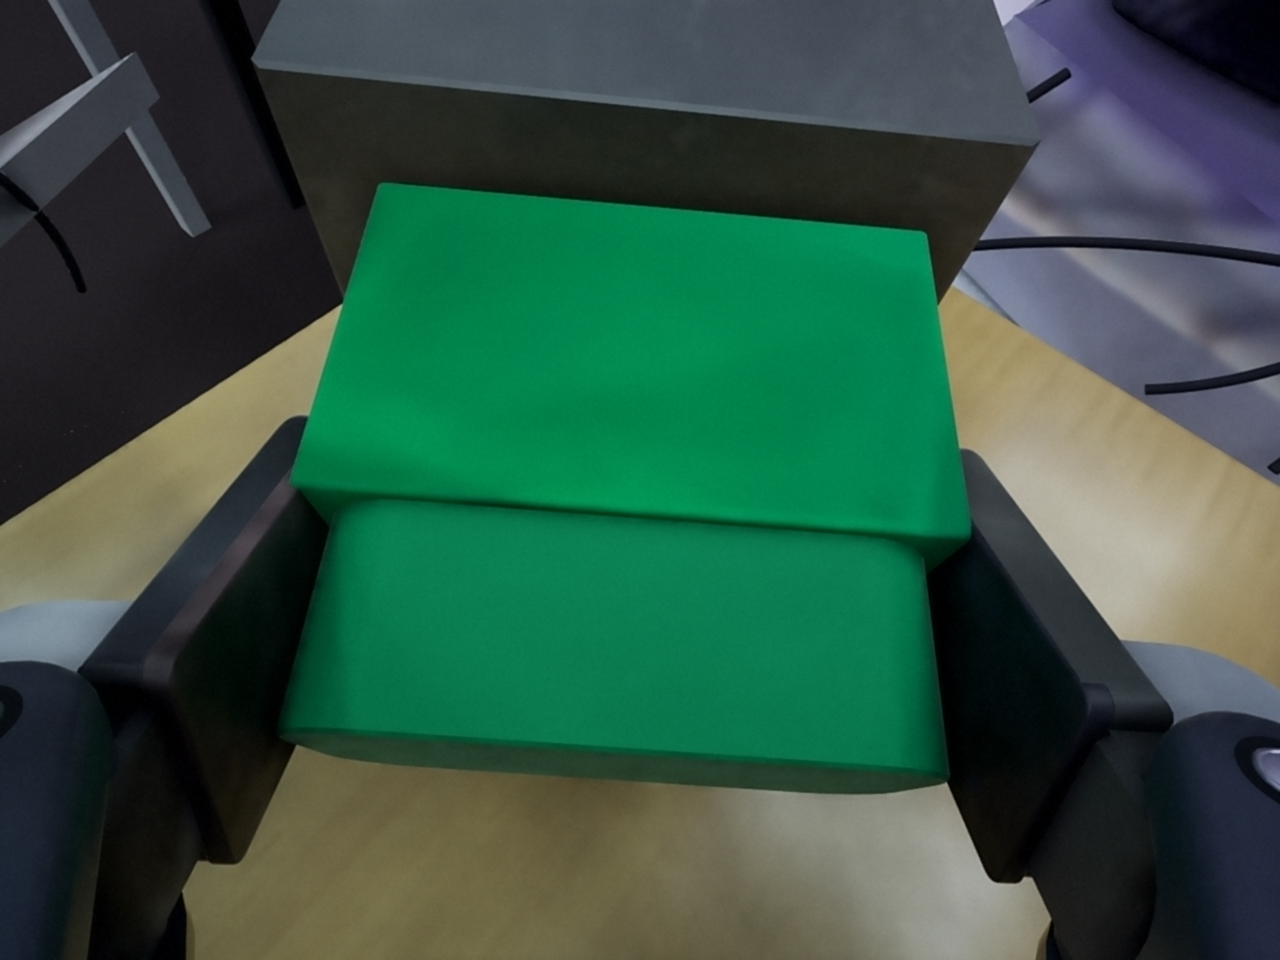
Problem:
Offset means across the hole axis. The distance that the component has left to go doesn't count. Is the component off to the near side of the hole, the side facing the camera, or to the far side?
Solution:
near
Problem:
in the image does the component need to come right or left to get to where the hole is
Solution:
left
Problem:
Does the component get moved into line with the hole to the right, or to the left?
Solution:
left
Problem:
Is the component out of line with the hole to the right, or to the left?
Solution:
right
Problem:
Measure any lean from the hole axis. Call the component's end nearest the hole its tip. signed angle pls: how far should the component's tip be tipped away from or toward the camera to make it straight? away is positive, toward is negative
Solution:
+3°
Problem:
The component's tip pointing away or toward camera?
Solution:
toward
